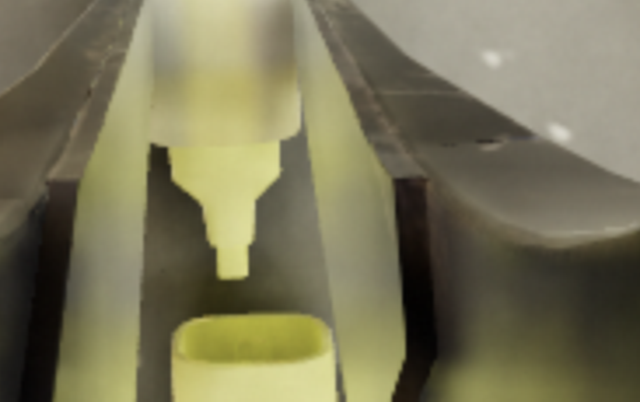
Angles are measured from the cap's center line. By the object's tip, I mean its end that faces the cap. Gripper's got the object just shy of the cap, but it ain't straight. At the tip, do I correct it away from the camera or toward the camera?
Toward
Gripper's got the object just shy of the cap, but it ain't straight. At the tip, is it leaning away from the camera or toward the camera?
Away
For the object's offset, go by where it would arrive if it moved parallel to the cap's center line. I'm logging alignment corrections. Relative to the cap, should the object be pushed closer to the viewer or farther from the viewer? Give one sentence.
It should be pushed closer to the viewer.
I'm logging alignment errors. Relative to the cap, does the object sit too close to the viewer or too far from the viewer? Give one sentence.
It sits too far from the viewer.
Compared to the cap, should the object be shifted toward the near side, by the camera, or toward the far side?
Toward the near side, 2.2 mm.
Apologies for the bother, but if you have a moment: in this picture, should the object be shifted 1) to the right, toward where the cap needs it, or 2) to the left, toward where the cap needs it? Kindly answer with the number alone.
1
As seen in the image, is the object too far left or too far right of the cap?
Too far left
